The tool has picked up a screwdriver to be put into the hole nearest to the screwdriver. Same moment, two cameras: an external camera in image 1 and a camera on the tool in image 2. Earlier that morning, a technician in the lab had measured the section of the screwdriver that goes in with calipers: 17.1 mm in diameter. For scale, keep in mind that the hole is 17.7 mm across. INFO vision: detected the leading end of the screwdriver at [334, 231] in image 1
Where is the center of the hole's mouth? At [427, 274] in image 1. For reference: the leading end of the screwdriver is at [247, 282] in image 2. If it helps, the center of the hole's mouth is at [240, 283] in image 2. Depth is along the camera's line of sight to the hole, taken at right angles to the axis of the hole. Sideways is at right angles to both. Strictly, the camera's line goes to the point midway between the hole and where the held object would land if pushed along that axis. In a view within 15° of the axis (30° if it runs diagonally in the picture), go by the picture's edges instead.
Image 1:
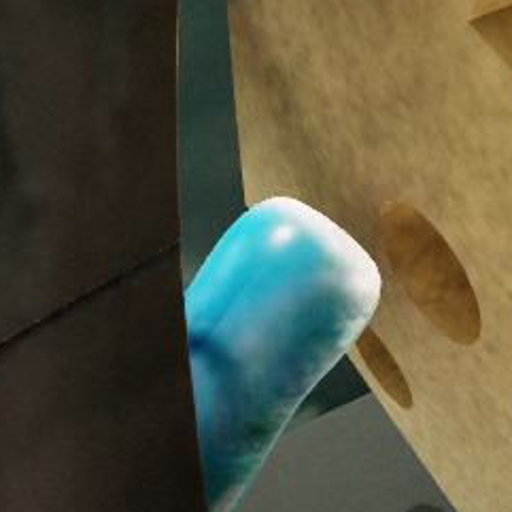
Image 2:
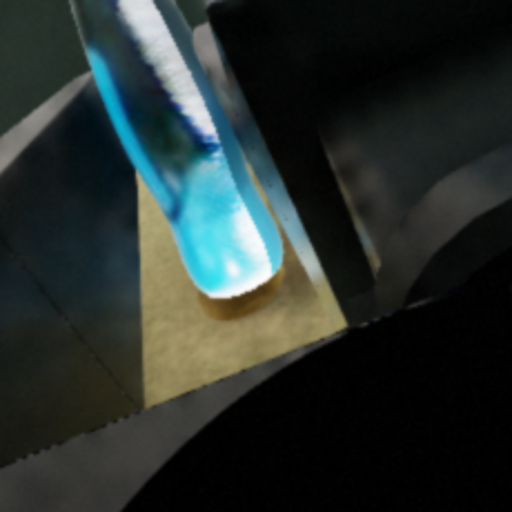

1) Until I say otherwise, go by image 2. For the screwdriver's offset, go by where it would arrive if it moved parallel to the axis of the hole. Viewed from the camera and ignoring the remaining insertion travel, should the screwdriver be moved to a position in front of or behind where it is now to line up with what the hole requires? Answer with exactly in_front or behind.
behind
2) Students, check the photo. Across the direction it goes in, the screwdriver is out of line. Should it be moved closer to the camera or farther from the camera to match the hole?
Farther
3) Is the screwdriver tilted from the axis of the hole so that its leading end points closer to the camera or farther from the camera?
closer
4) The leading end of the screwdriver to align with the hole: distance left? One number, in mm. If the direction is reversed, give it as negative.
1.3
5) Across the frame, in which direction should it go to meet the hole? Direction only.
left
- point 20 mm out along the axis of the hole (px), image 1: [265, 373]
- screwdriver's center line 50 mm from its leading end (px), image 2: [126, 13]
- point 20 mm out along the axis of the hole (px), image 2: [196, 205]
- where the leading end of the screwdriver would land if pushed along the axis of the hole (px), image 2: [261, 307]
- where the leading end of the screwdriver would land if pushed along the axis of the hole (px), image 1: [385, 203]
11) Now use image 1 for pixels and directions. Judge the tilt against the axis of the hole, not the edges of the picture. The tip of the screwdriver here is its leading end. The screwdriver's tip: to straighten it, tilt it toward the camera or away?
Away, by 8°.
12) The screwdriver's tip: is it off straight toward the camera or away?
Toward, by 8°.
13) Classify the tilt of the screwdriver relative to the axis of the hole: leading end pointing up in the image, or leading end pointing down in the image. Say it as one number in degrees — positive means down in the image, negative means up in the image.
-21
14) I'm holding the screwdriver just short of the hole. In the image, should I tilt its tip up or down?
Down
